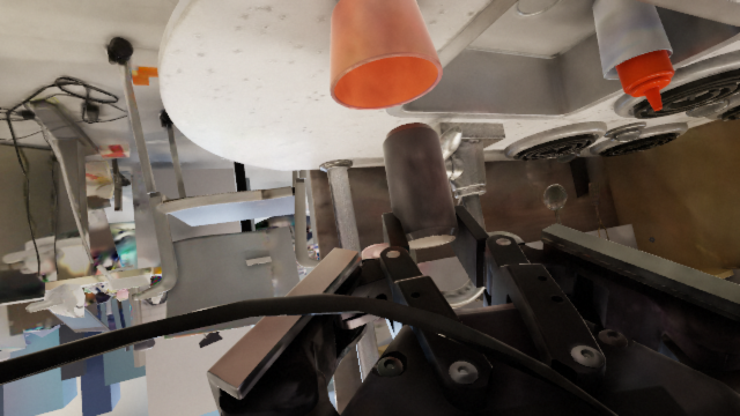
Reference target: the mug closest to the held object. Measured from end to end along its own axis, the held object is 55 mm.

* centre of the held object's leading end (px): (408, 135)
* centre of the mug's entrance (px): (386, 86)
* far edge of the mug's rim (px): (390, 106)
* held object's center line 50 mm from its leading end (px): (427, 232)
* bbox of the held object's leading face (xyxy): [384, 121, 433, 148]
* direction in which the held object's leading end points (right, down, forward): [-0.13, -0.94, 0.32]
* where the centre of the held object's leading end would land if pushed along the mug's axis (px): (399, 84)
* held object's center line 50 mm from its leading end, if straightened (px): (426, 235)

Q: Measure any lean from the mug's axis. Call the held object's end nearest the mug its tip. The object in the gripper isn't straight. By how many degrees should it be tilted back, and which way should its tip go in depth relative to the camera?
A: 11°, tip toward the camera

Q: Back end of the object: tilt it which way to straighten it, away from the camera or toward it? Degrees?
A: Away from the camera, 11°
